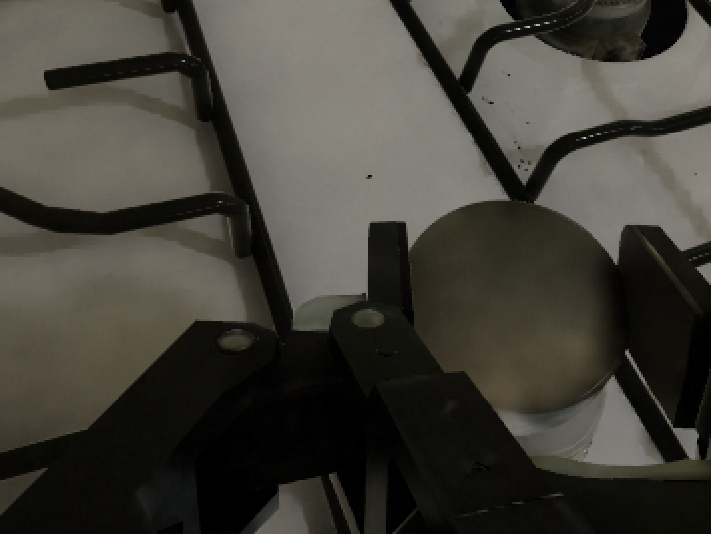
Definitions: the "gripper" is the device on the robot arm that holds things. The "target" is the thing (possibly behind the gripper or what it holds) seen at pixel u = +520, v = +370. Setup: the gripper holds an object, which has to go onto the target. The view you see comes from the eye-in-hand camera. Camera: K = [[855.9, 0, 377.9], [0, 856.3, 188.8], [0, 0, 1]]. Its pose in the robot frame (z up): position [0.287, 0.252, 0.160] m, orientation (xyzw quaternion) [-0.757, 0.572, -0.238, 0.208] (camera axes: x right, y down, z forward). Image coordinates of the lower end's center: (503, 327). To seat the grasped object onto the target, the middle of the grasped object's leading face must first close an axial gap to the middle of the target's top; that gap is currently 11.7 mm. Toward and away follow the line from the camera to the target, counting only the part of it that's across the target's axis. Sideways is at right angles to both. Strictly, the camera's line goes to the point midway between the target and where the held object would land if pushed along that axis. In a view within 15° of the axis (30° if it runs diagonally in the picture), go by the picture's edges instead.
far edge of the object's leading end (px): (549, 246)
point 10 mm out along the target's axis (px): (532, 350)
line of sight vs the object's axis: 26°
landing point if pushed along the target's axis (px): (490, 352)
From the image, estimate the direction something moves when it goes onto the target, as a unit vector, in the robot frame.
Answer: [0.00, 0.00, -1.00]
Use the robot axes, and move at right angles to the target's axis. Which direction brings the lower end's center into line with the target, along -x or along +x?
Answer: -x
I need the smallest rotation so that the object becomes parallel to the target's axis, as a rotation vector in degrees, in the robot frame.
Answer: [3, 4, 0]
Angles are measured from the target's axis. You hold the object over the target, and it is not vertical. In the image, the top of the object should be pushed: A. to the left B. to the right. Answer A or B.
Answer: B
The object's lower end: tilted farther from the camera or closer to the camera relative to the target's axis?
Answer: farther
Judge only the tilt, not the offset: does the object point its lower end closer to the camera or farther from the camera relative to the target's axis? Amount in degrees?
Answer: 5° farther
